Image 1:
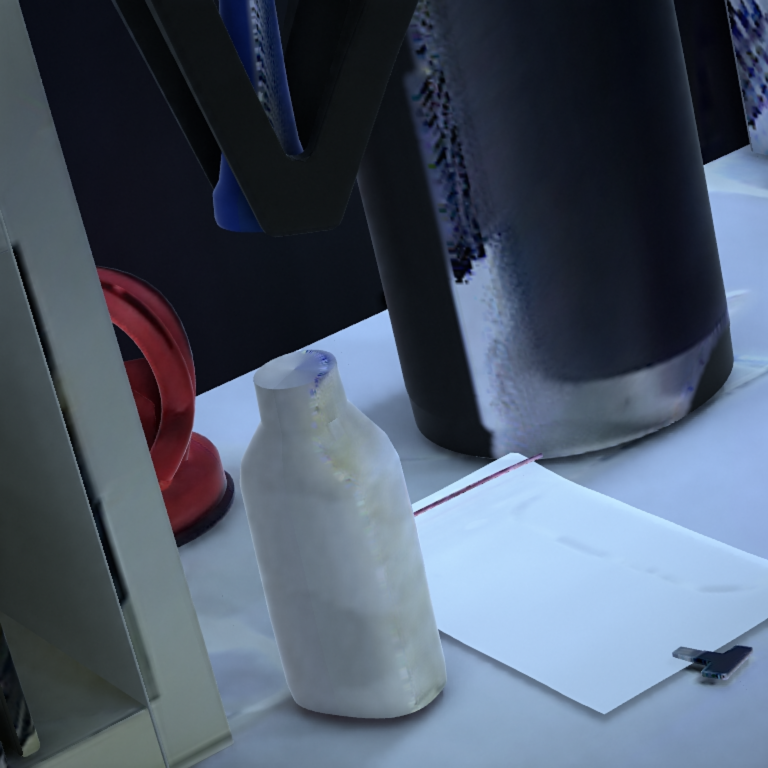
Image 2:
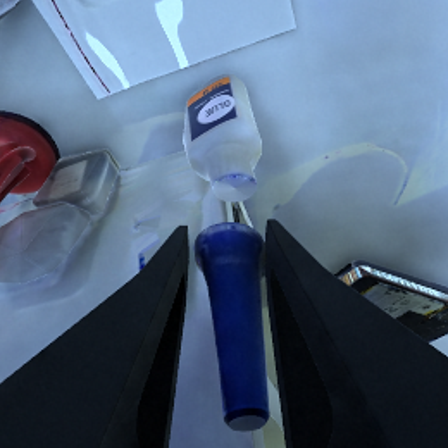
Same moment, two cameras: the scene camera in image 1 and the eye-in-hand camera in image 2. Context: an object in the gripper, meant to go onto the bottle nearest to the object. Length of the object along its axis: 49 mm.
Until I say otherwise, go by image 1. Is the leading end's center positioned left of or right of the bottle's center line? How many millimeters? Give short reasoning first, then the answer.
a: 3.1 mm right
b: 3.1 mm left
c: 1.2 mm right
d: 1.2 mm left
Leading end at (271, 214), bottle at (294, 368)
Gap along the axis ≈ 30.0 mm
Pushed straight on, it lands at (307, 354)
Its miss has a component of 15.7 px right
Scale that way ≈ 5.08 px/mm
Offset = 15.7 / 5.08 = 3.1 mm
Answer: a
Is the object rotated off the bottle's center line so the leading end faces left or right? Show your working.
Leading end at (271, 214)
30 mm back along its center line: (248, 64)
If it were straight, that would be at (233, 67)
The difference has a component of 15.7 px right
At about 5.28 px/mm, that's 15.7 / 5.28 = 3.0 mm
Its back end leans asin(3.0 / 30) = 6° that way, so its leading end points left
Answer: left
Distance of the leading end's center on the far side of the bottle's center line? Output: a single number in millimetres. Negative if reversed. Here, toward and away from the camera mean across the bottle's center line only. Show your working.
Image 1: leading end at (271, 214), bottle at (294, 368)
Image 2: leading end at (228, 245), bottle at (234, 188)
Let g be the gap along the axis, d the offset away from image 1's camera, and s the offset to the right in image 1
s ≈ 3.1 mm
In image 1 it looks 30.0 mm out along the axis: 0.93 g + 0.36 d = 30.0
In image 2 it looks -4.6 mm across the axis (right is positive): -0.96 d + 0.27 s = -4.6
Solving: g = 30.1 mm, d = 5.7 mm
Answer: 5.7
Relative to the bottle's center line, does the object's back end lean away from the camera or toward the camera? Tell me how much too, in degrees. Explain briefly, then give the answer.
Leading end at (271, 214)
30 mm back along its center line: (248, 64)
If it were straight, that would be at (233, 67)
The difference has a component of 0.9 px away from the camera
At about 1.34 px/mm, that's 0.9 / 1.34 = 0.7 mm
Its back end leans asin(0.7 / 30) = 1° that way, so its leading end points toward the camera
Answer: 1 degree away
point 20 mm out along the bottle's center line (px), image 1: (270, 274)
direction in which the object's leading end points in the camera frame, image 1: [0.13, 0.93, 0.35]
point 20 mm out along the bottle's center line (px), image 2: (240, 227)
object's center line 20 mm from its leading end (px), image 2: (235, 300)
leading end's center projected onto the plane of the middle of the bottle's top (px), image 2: (221, 181)
